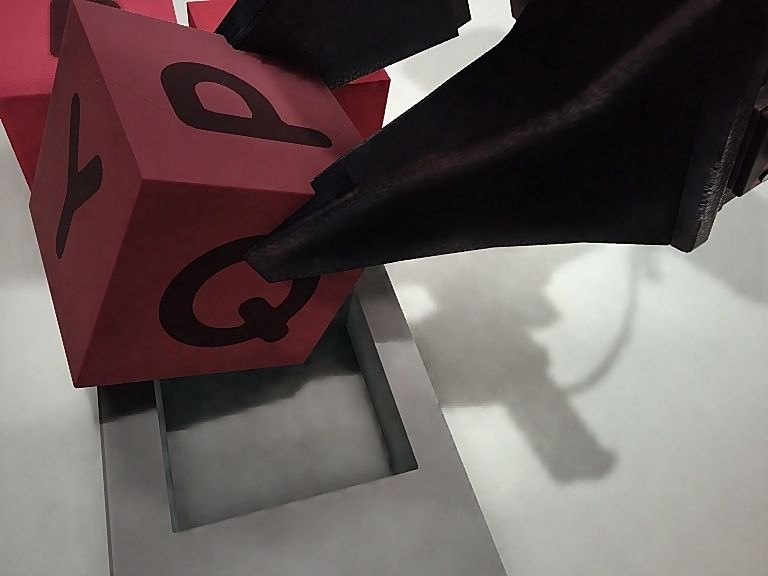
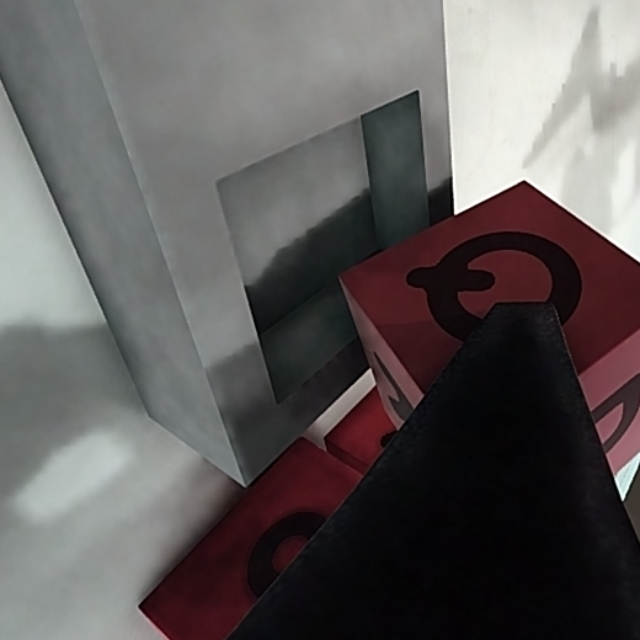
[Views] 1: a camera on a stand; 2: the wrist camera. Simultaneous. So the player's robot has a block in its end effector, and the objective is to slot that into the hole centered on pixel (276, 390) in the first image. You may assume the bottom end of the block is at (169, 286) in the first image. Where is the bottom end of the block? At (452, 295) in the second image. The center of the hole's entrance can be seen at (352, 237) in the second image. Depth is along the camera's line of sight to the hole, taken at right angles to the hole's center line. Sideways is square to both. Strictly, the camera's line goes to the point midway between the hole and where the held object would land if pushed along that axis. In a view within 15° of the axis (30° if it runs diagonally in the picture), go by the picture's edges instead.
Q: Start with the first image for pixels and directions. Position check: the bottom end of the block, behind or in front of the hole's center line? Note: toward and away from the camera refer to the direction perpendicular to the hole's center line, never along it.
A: Behind

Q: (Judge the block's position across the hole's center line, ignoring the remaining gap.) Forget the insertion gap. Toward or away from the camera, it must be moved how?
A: Toward the camera
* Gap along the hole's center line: 11.1 mm
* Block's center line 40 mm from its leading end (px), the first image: (228, 143)
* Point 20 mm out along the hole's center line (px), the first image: (277, 342)

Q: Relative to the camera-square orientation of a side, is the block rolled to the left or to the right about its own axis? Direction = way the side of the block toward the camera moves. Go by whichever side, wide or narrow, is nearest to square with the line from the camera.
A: Right
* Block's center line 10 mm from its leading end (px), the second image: (474, 319)

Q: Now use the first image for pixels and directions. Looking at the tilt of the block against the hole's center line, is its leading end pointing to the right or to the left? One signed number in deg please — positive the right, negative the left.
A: -22.1

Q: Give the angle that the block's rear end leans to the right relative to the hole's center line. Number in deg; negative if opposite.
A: +22.1
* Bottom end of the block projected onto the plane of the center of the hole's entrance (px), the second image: (417, 281)
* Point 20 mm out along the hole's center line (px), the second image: (427, 265)

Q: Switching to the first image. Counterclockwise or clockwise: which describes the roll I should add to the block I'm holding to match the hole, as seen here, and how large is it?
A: Clockwise, 8.7°.

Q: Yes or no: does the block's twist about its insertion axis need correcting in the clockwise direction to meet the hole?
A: Yes

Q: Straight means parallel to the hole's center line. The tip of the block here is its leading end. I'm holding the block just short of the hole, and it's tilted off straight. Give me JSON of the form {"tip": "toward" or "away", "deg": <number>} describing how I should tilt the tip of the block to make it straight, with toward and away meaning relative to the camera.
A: {"tip": "away", "deg": 6.7}
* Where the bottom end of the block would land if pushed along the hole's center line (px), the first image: (175, 315)
